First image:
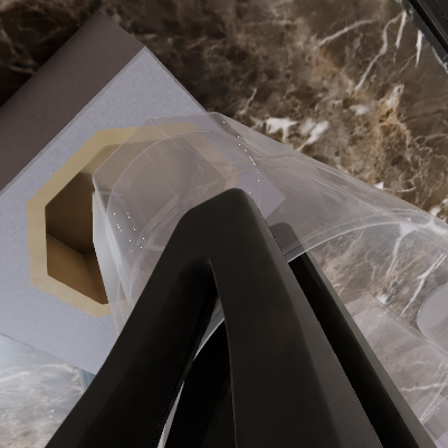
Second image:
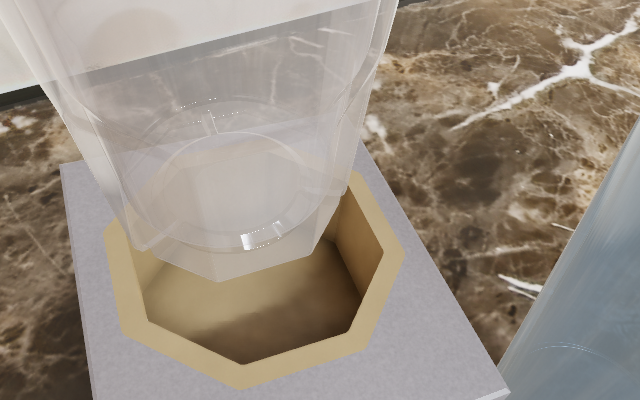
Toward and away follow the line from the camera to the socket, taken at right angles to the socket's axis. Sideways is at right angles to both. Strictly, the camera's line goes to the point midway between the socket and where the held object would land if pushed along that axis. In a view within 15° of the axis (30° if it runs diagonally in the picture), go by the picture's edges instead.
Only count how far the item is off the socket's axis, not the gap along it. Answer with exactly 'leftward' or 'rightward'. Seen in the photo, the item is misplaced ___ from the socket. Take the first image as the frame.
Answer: rightward
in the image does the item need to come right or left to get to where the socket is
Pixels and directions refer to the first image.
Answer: left
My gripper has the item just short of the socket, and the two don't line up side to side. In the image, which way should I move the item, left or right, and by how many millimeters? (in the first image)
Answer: Left, 17.1 mm
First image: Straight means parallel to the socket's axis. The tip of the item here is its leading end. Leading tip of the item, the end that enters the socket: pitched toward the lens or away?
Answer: Away
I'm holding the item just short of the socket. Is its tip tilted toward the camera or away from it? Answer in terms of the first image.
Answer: Away from the camera.
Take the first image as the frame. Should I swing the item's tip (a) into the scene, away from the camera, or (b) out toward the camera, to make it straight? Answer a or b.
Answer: b
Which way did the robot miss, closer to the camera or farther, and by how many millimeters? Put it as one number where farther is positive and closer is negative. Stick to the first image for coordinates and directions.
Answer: -5.7 mm
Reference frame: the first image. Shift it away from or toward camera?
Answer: Away
